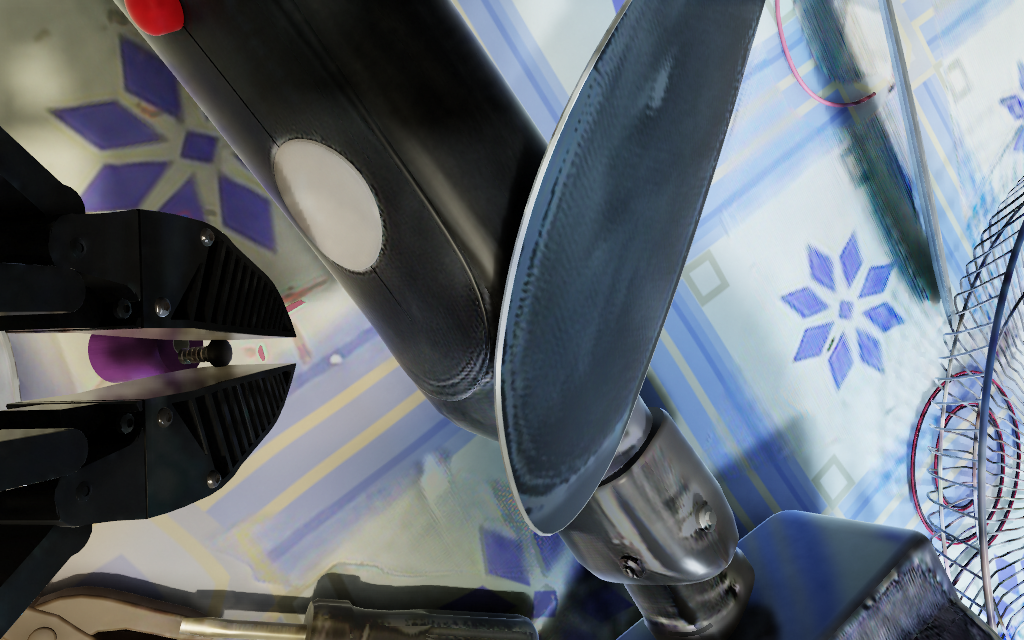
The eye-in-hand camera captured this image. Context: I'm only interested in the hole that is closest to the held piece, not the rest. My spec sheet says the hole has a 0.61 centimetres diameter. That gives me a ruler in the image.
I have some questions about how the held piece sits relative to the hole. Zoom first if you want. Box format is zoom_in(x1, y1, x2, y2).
zoom_in(100, 290, 260, 450)
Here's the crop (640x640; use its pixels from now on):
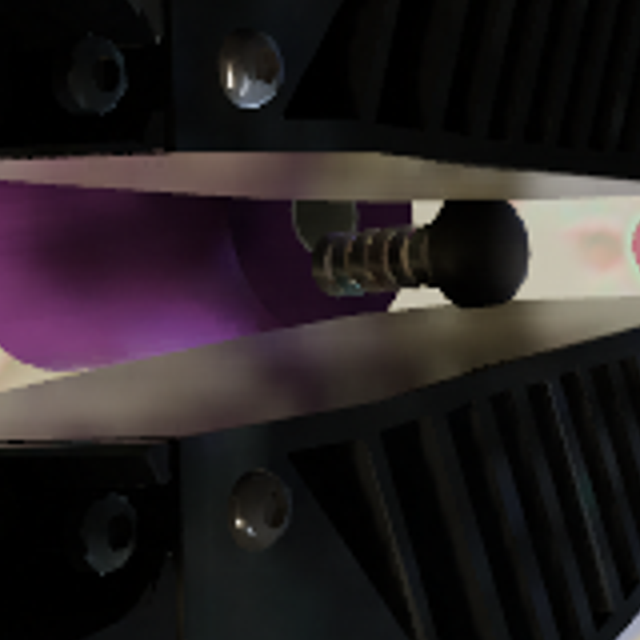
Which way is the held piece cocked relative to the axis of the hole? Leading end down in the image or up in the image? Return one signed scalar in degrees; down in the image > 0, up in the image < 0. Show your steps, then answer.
Leading end at (312,266)
10 mm back along its center line: (430,255)
If it were straight, that would be at (436,252)
The difference has a component of 2.3 px down in the image
At about 14.43 px/mm, that's 2.3 / 14.43 = 0.2 mm
Its tail end leans asin(0.2 / 10) = 1° that way, so its leading end points up in the image
So: -1
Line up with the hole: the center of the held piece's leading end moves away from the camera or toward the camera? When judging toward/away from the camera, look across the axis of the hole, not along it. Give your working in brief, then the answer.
Leading end at (312,266), hole at (325,213)
Gap along the axis ≈ 4.6 mm
Pushed straight in, it lands at (257,273)
Its miss has a component of 74.8 px toward the camera
Scale that way ≈ 10.16 px/mm
Offset = 74.8 / 10.16 = 7.4 mm
So: Away
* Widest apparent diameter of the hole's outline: 83 px
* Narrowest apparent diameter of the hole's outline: 59 px
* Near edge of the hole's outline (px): (294,216)
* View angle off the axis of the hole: 50°
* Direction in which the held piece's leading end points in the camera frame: [-0.96, 0.09, 0.28]
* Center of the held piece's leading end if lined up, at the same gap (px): (379,207)
